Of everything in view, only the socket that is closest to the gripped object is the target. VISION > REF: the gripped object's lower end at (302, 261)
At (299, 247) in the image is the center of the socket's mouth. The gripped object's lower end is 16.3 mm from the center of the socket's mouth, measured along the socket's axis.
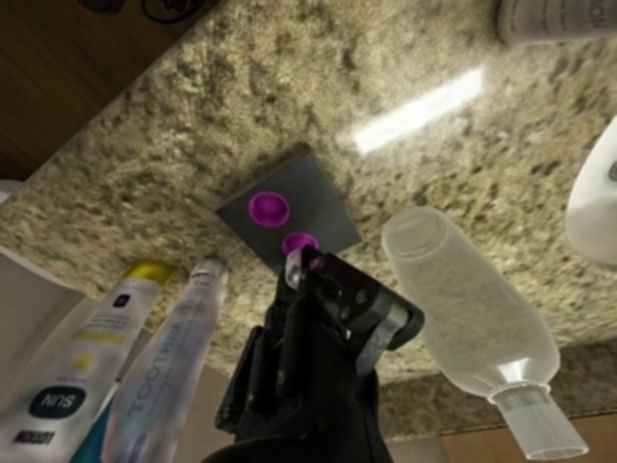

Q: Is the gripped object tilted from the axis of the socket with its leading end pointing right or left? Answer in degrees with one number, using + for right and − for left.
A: -3
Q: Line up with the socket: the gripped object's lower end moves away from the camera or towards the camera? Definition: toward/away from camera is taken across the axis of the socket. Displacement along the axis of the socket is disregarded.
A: towards
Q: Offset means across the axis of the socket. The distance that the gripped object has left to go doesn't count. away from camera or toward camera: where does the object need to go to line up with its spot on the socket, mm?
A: toward camera, 3 mm
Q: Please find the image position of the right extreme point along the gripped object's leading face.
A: (319, 262)
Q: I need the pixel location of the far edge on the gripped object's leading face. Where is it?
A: (302, 274)
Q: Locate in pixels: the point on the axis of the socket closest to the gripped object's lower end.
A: (298, 259)
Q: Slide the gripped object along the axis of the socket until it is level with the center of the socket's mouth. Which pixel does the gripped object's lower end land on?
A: (303, 249)
